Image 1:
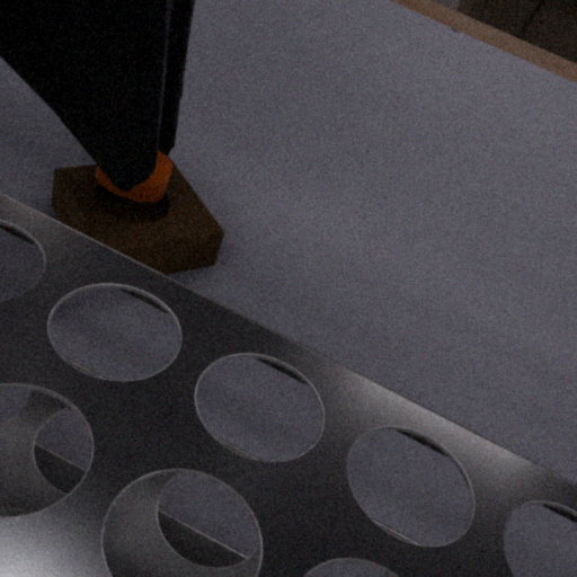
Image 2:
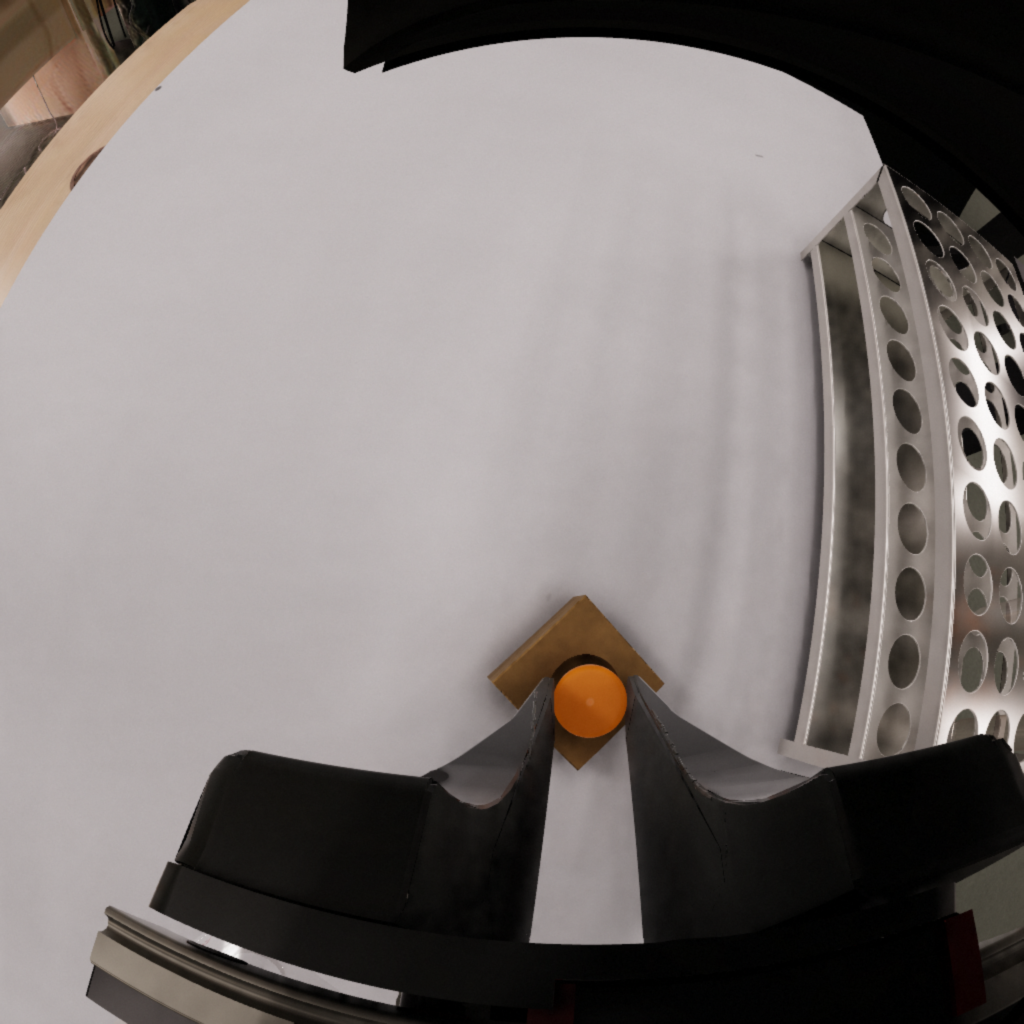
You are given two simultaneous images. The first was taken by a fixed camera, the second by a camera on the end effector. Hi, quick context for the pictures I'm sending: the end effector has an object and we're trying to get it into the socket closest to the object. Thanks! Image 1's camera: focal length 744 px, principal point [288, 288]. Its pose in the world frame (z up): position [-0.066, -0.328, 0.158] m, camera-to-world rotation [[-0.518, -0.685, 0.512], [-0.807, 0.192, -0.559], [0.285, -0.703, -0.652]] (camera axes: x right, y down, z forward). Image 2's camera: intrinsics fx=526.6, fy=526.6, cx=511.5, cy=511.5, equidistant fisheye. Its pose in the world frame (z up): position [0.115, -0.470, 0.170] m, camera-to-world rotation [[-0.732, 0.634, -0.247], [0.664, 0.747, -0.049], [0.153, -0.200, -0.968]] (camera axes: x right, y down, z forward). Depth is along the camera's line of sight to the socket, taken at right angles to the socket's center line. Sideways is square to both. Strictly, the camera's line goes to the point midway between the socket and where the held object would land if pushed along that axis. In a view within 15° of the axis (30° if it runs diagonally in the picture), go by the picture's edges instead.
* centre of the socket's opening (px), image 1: [133, 198]

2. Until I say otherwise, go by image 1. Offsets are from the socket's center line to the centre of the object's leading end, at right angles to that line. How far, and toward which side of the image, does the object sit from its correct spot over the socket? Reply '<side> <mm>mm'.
left 1.8mm
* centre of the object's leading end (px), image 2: [589, 699]

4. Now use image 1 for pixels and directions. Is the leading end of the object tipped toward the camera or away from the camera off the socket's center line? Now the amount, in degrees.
toward, 15°
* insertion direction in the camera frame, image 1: [-0.28, 0.70, 0.65]
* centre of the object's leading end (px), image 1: [129, 185]
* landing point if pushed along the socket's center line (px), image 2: [585, 697]
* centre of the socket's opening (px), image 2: [584, 691]
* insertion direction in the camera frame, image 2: [-0.15, 0.20, 0.97]
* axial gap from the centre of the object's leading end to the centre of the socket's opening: 4.5 mm
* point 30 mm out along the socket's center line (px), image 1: [148, 115]
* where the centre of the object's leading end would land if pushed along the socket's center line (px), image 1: [127, 196]

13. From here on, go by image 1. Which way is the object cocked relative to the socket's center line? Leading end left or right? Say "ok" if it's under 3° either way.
left
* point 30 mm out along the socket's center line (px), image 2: [618, 706]
